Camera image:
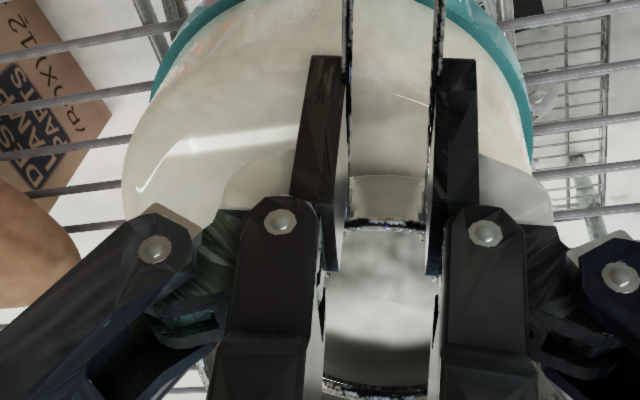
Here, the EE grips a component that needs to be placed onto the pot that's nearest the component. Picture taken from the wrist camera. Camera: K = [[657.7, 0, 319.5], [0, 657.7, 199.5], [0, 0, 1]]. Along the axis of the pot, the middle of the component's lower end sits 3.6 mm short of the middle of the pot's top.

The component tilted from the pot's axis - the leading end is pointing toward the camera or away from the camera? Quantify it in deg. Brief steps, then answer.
If it were straight, the component would be seen about 49° from end-on
It's seen about 45° from end-on
Its back end leans 49 - 45 = 4° toward the camera, so its leading end points away from the camera
Answer: Away, 4°
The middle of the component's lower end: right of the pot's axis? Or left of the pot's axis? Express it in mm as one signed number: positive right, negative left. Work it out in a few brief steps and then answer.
Leading end at [383, 296], pot at [317, 247]
Gap along the axis ≈ 3.6 mm
Pushed straight on, it lands at [384, 286]
Its miss has a component of 70.7 px right
Scale that way ≈ 3.47 px/mm
Offset = 70.7 / 3.47 = 20.4 mm
Answer: 20.4
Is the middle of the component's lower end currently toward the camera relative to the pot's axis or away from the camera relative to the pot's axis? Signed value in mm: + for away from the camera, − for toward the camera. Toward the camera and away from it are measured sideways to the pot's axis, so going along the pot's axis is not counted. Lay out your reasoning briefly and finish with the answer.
Leading end at [383, 296], pot at [317, 247]
Gap along the axis ≈ 3.6 mm
Pushed straight on, it lands at [384, 286]
Its miss has a component of 30.7 px away from the camera
Scale that way ≈ 2.4 px/mm
Offset = 30.7 / 2.4 = 12.8 mm
Answer: 12.8
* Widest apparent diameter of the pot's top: 391 px
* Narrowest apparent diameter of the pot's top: 282 px
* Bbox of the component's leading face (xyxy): [237, 171, 539, 391]
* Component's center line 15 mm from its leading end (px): [382, 335]
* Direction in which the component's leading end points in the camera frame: [0.11, -0.59, 0.80]
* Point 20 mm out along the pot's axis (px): [308, 301]
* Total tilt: 4°
